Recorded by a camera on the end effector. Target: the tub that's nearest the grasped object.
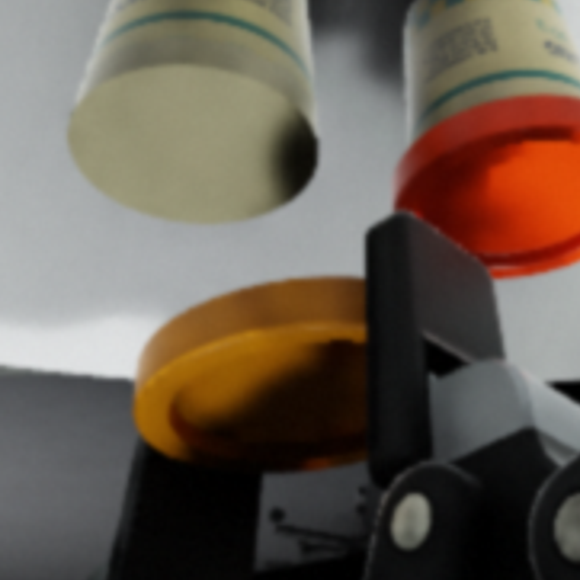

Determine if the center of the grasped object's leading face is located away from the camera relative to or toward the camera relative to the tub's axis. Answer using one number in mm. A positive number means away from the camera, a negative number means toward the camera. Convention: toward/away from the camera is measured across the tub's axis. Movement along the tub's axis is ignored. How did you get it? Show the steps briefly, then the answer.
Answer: Leading end at (308, 367), tub at (197, 154)
Gap along the axis ≈ 37.8 mm
Pushed straight on, it lands at (308, 176)
Its miss has a component of 16.5 px away from the camera
Scale that way ≈ 3.5 px/mm
Offset = 16.5 / 3.5 = 4.7 mm
Final answer: 4.7
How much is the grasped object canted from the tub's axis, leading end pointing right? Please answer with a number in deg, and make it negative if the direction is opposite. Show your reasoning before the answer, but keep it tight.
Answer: Leading end at (308, 367)
10 mm back along its center line: (313, 429)
If it were straight, that would be at (308, 431)
The difference has a component of 4.2 px right
At about 6.84 px/mm, that's 4.2 / 6.84 = 0.6 mm
Its rear end leans asin(0.6 / 10) = 3° that way, so its leading end points left
Final answer: -3
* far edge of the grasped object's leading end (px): (296, 433)
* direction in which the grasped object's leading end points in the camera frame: [-0.14, -0.75, 0.65]
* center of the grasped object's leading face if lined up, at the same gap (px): (173, 352)
